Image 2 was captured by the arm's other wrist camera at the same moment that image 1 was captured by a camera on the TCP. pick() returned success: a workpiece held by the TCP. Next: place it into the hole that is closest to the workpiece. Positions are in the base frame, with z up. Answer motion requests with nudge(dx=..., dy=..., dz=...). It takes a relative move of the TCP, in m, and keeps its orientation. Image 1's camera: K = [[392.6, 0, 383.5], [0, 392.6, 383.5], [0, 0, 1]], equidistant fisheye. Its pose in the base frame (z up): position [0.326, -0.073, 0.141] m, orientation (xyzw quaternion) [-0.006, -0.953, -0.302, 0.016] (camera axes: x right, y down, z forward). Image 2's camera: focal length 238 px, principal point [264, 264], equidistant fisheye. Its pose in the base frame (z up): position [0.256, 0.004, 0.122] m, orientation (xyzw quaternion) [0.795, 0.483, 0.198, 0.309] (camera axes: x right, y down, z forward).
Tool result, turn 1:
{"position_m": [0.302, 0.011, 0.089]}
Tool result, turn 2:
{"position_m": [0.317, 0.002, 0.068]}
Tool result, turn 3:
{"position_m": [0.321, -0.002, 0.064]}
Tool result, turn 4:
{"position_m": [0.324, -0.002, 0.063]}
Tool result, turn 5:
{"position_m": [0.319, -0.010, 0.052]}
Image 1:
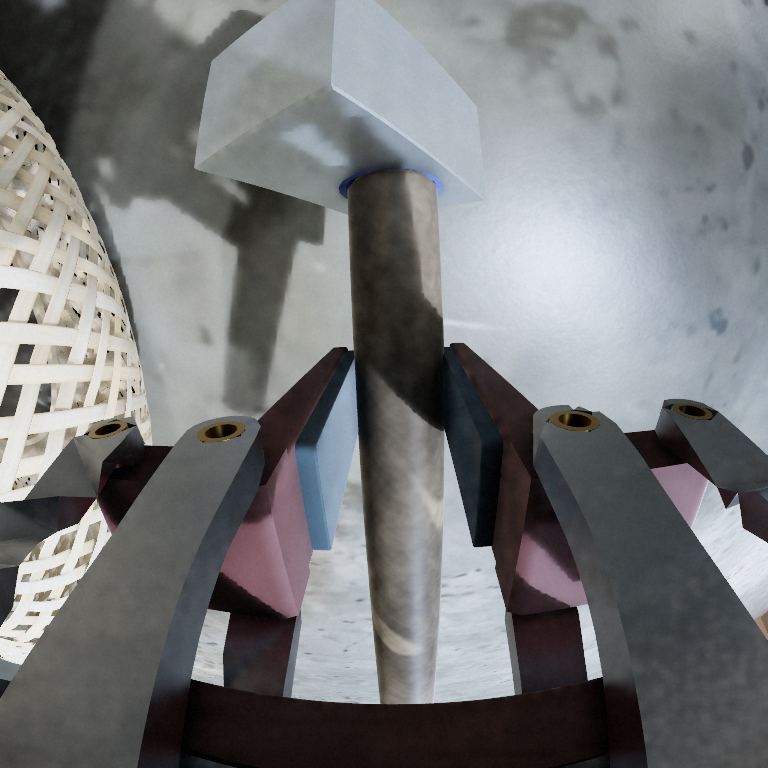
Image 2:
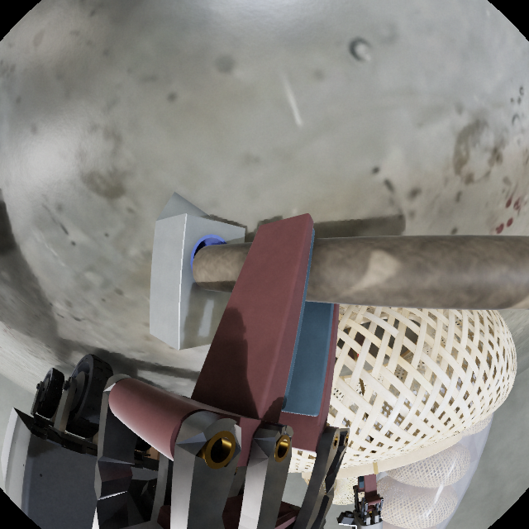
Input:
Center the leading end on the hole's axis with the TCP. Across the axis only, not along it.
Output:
nudge(dx=0.000, dy=0.002, dz=-0.004)
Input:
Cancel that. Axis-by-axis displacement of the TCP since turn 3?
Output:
[-0.002, -0.008, -0.012]
